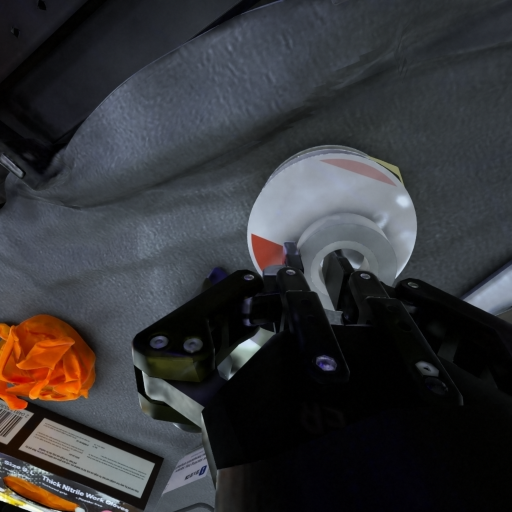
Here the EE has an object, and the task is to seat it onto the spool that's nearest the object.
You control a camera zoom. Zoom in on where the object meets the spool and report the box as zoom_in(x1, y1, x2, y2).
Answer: zoom_in(200, 60, 510, 370)
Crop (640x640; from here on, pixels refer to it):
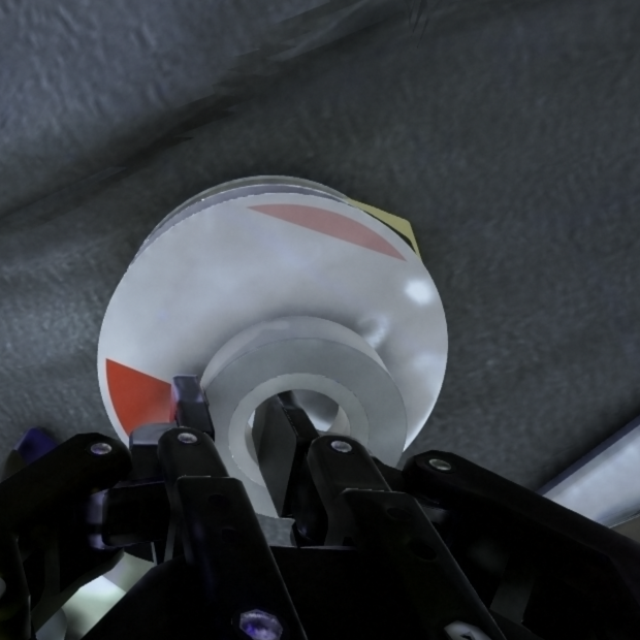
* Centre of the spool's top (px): [263, 372]
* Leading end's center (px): [290, 405]
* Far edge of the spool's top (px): [295, 510]
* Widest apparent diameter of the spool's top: 352 px
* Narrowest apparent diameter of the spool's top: 314 px
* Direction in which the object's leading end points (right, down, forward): [0.17, -0.43, 0.89]
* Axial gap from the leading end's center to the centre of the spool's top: 3 mm
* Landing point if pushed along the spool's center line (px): [289, 401]
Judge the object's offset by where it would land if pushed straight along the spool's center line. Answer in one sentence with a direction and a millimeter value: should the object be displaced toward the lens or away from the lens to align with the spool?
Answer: It should be displaced 11 mm toward the lens.
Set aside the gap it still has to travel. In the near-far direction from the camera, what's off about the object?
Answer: It's too far from the camera.
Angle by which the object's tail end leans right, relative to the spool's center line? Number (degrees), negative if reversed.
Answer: -1.0
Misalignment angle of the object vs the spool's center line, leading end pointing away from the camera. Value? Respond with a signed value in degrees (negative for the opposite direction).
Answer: +1.0
